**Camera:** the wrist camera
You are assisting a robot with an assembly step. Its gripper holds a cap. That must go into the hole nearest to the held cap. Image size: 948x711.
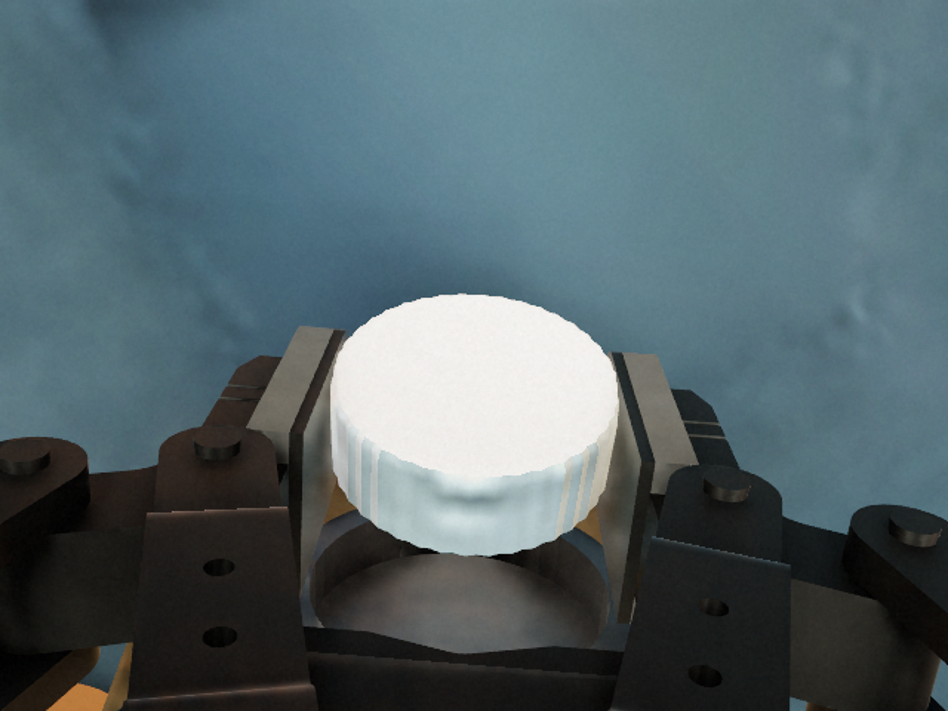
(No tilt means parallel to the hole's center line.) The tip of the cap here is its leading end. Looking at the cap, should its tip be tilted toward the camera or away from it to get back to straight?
toward
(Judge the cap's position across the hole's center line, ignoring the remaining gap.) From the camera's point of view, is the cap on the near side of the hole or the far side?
The far side.
